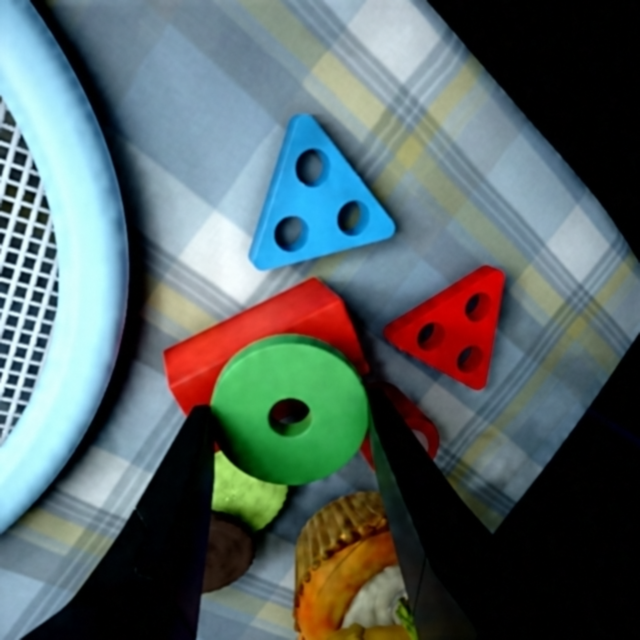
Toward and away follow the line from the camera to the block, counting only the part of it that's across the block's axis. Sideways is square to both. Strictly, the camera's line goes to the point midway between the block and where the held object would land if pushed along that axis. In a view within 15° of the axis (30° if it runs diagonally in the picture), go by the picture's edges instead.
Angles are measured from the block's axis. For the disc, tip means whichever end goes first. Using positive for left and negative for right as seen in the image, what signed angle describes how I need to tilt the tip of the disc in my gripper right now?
13°
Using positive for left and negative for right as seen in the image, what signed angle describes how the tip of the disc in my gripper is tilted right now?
-13°
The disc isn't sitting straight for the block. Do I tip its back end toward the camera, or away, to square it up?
Away
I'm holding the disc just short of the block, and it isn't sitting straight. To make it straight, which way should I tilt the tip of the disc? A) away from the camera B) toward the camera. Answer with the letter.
B
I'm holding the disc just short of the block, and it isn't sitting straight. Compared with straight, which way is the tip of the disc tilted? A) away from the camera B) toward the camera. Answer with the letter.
A
